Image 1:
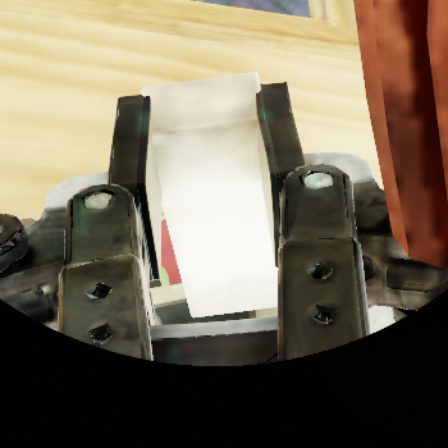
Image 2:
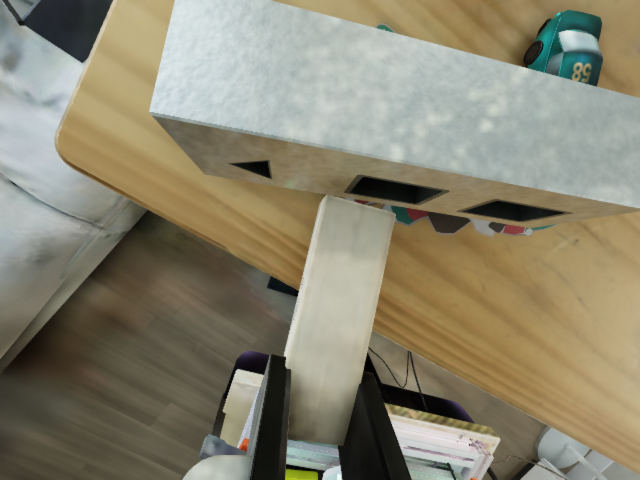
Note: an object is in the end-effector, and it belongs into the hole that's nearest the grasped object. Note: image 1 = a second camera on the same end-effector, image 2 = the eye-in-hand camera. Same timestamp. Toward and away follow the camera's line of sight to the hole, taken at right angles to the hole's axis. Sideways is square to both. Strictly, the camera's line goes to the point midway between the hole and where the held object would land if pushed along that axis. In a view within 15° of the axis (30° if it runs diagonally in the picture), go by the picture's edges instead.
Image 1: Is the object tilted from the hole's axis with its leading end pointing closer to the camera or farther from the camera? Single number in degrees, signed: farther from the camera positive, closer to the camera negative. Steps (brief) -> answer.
If it were straight, the object would be seen about 29° from end-on
It's seen about 31° from end-on
Its back end leans 31 - 29 = 2° farther from the camera, so its leading end points closer to the camera
So: -2

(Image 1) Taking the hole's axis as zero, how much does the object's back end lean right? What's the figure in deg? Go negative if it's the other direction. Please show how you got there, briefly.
Leading end at (234,291)
50 mm back along its center line: (214,178)
If it were straight, that would be at (194,192)
The difference has a component of 24.7 px right
At about 4.41 px/mm, that's 24.7 / 4.41 = 5.6 mm
Its back end leans asin(5.6 / 50) = 6° that way, so its leading end points left
So: 6

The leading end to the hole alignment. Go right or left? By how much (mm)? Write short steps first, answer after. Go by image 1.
Leading end at (234,291), hole at (201,324)
Gap along the axis ≈ 6.0 mm
Pushed straight in, it lands at (238,301)
Its miss has a component of 42.7 px right
Scale that way ≈ 3.59 px/mm
Offset = 42.7 / 3.59 = 11.9 mm
So: Left, 11.9 mm

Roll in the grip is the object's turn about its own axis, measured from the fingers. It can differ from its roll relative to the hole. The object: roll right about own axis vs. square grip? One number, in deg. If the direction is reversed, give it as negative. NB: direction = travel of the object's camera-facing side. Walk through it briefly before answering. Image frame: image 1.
Across its leading end, its midline runs from (189,297) to (279,285)
Square in the fingers, that would run from (189,296) to (279,286)
So it's rolled about 2° right
So: 2

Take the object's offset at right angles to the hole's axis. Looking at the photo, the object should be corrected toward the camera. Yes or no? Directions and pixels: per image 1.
Yes
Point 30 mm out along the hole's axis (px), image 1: (176,274)
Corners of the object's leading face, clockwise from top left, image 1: (187,276), (275,264), (282,307), (191,319)
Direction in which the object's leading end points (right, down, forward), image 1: [0.09, 0.54, 0.84]
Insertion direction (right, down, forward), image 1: [0.19, 0.47, 0.86]
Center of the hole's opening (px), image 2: (392,191)
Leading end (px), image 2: (356,207)
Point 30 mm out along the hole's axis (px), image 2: (385,279)
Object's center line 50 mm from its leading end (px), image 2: (324,349)
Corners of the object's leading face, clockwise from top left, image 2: (326,193), (397,212), (380,218), (319,202)
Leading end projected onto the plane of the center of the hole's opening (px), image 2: (357,191)
